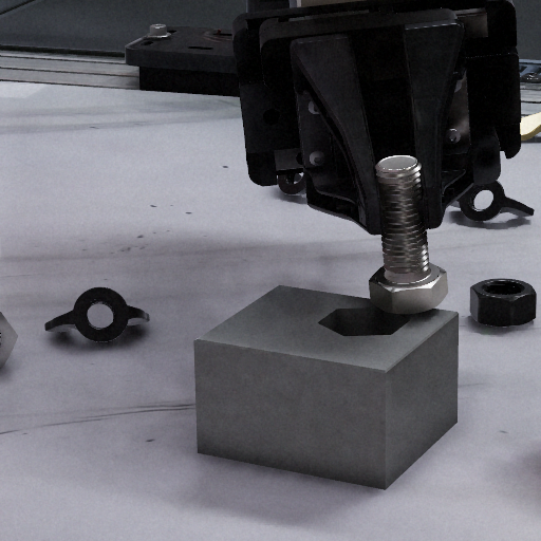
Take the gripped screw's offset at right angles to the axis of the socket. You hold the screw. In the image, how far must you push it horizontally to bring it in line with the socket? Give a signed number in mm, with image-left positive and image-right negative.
+15.4 mm
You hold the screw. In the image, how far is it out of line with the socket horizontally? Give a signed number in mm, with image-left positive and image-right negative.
-15.4 mm
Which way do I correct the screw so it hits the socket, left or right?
left
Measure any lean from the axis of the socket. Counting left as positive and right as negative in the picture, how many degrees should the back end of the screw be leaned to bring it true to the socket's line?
-5°
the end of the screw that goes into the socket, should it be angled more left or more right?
left
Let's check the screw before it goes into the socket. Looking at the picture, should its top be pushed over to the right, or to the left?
Right
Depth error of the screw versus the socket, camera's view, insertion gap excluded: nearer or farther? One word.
farther
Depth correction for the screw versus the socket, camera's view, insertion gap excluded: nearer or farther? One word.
nearer
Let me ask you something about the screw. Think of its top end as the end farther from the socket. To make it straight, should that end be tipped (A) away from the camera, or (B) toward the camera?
A
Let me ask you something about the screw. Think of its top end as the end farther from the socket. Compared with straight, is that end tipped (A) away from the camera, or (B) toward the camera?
B
